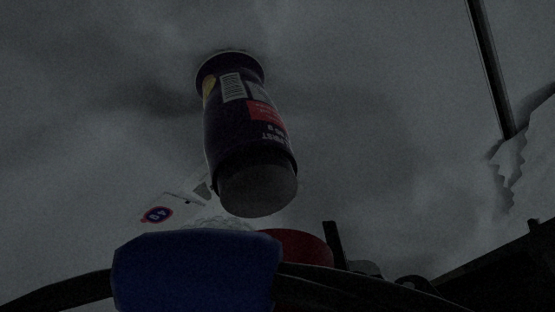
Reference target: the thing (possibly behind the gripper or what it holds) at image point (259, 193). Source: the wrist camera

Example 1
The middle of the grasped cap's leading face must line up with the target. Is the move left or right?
right

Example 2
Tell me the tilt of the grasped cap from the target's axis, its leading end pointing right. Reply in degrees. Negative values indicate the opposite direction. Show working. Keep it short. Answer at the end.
Leading end at (273, 263)
20 mm back along its center line: (276, 308)
If it were straight, that would be at (284, 307)
The difference has a component of 8.6 px left
At about 2.58 px/mm, that's 8.6 / 2.58 = 3.3 mm
Its rear end leans asin(3.3 / 20) = 9° that way, so its leading end points right
Answer: 9

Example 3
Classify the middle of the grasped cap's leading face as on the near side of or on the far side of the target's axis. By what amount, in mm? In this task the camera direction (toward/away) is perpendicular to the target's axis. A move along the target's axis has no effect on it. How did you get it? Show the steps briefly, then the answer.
Leading end at (273, 263), target at (259, 193)
Gap along the axis ≈ 50.9 mm
Pushed straight on, it lands at (251, 177)
Its miss has a component of 16.6 px to the near side
Scale that way ≈ 1.27 px/mm
Offset = 16.6 / 1.27 = 13.1 mm
Answer: near side, 13.1 mm

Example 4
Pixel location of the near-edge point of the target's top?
(252, 166)

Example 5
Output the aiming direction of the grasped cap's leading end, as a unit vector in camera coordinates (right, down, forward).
[-0.06, -0.69, 0.72]

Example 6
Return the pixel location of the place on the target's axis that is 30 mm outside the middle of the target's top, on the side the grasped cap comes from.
(271, 239)

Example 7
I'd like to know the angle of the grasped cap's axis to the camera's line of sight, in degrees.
58°
